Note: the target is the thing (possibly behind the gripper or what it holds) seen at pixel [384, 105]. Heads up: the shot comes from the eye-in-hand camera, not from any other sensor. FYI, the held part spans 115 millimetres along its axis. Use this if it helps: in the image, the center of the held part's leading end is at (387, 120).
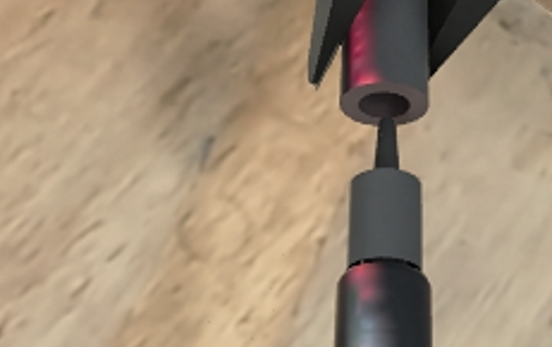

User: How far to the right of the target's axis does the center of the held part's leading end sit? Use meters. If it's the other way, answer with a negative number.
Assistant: +0.0005
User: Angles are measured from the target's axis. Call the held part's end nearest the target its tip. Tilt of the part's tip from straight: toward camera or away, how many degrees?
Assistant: Away, 3°
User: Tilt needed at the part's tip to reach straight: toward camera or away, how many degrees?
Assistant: Toward, 3°
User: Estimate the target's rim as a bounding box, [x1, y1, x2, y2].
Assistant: [357, 91, 410, 118]
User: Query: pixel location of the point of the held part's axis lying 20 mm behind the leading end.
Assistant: (385, 228)
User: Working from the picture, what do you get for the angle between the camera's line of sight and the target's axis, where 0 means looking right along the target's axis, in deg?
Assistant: 60°
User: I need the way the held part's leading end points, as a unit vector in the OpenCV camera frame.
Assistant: [0.02, -0.81, 0.58]
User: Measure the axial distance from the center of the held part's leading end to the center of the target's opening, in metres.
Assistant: 0.0031 m
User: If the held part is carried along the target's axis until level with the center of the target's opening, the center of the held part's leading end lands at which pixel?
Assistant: (387, 104)
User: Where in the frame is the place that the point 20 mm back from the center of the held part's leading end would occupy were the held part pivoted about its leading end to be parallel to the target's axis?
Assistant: (386, 231)
